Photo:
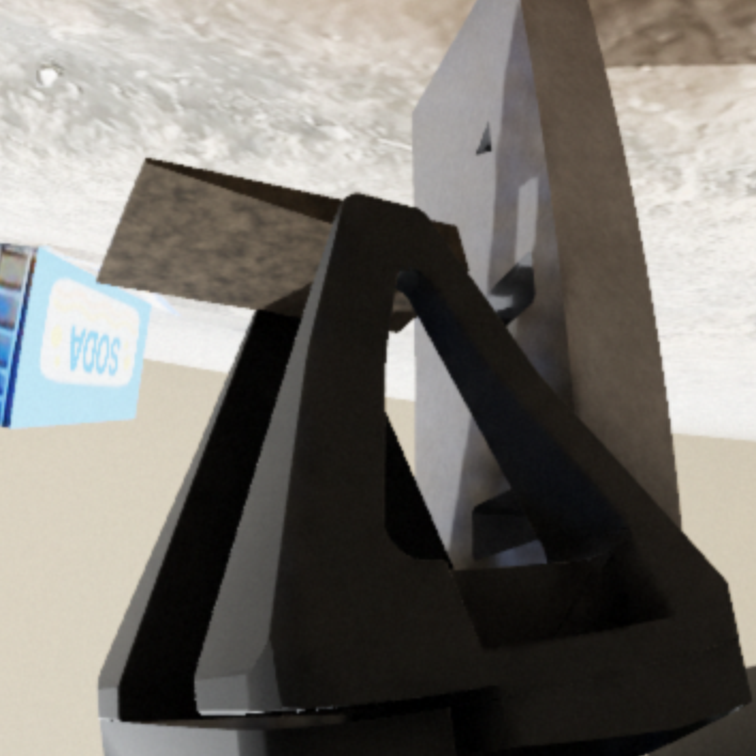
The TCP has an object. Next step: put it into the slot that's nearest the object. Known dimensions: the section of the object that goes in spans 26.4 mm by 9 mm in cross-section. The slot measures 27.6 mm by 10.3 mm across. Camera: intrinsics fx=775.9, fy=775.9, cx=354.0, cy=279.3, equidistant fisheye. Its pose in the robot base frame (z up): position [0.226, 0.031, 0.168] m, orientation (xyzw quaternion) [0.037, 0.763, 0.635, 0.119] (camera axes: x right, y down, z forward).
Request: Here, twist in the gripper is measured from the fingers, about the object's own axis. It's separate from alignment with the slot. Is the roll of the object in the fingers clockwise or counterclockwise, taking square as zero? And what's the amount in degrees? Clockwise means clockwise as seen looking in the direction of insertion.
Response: 0 degrees
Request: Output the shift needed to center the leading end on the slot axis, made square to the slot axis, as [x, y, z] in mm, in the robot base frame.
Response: [-0.1, -0.1, 2.3]
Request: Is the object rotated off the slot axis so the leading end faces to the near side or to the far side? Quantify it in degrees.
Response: far side, 13 degrees
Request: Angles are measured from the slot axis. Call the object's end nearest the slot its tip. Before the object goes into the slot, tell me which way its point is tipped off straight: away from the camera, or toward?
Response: Away
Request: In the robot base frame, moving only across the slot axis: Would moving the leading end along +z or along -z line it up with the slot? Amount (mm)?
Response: +z, 2.3 mm
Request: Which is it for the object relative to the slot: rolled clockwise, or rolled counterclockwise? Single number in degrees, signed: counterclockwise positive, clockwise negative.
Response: +4
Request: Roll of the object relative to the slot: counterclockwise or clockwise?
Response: counterclockwise
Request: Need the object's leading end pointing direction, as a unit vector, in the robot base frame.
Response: [-0.76, 0.65, -0.04]
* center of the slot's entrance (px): [498, 307]
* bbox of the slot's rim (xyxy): [466, 248, 536, 360]
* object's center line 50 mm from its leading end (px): [158, 233]
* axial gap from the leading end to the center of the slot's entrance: 14.5 mm
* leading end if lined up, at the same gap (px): [426, 295]
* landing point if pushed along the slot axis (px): [499, 295]
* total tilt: 13 degrees
